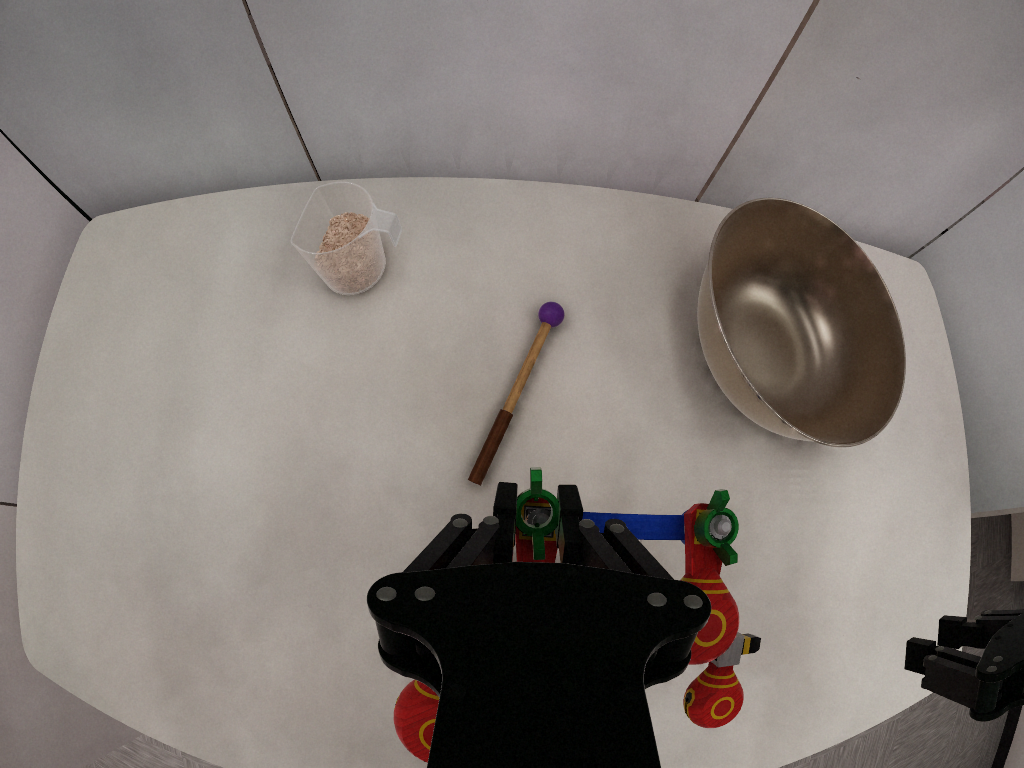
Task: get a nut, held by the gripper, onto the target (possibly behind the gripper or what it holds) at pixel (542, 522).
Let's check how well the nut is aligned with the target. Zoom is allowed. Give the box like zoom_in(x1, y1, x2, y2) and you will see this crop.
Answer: zoom_in(480, 470, 580, 570)
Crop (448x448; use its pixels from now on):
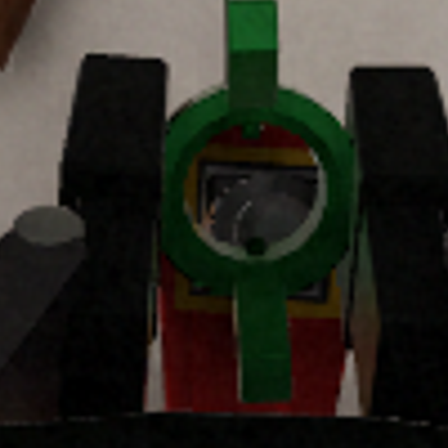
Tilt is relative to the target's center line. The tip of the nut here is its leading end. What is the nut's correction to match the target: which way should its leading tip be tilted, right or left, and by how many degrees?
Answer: Left, 4.1 degrees
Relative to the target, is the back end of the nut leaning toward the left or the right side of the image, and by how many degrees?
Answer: Toward the left side, 4.1 degrees
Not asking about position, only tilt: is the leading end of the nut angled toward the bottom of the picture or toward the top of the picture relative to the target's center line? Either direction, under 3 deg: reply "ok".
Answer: up
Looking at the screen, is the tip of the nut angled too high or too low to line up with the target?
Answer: Too high
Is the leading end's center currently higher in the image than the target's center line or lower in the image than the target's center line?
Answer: higher
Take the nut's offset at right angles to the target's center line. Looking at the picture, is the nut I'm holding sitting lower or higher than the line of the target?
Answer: higher
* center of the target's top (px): (279, 233)
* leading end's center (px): (250, 180)
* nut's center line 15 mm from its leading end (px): (258, 199)
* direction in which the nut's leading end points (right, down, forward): [0.01, 0.18, 0.98]
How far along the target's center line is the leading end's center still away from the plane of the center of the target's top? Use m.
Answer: Unclear when looking along the axis: roughly 0.0000 to 0.0090 m. A look from the side would settle it.
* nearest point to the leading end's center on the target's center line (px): (281, 234)
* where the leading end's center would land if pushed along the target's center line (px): (248, 180)
